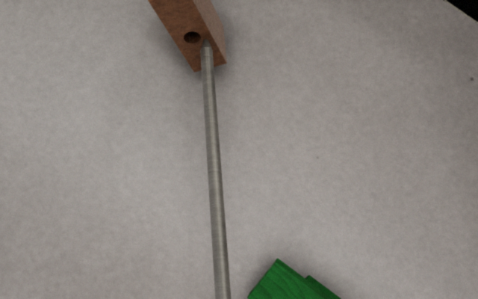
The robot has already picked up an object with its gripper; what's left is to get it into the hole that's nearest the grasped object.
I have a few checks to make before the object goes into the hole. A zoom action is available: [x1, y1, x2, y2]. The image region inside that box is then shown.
[170, 0, 270, 100]
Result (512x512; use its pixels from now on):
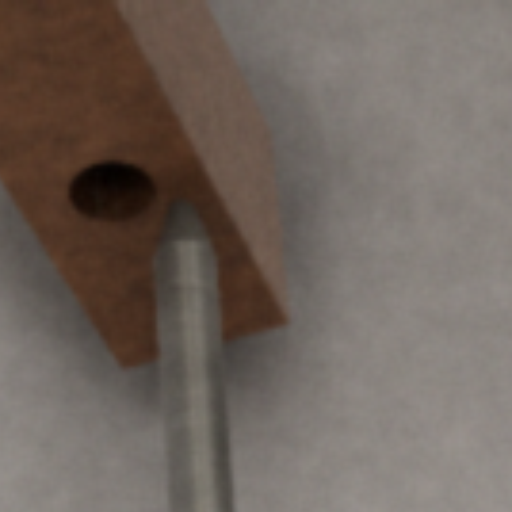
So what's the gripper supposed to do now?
Move the object 6.6 mm to the left and 1.7 mm toward the viewer. Then push it straight in.
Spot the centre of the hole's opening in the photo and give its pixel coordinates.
(112, 191)
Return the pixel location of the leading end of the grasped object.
(181, 206)
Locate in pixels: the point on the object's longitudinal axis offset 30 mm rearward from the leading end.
(197, 449)
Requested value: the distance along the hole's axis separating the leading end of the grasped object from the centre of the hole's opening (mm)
0.9 mm
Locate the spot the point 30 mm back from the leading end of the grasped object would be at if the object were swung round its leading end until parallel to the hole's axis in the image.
(199, 452)
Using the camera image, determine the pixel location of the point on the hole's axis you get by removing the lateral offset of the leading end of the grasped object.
(112, 198)
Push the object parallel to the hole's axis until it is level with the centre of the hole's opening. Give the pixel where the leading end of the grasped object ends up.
(180, 199)
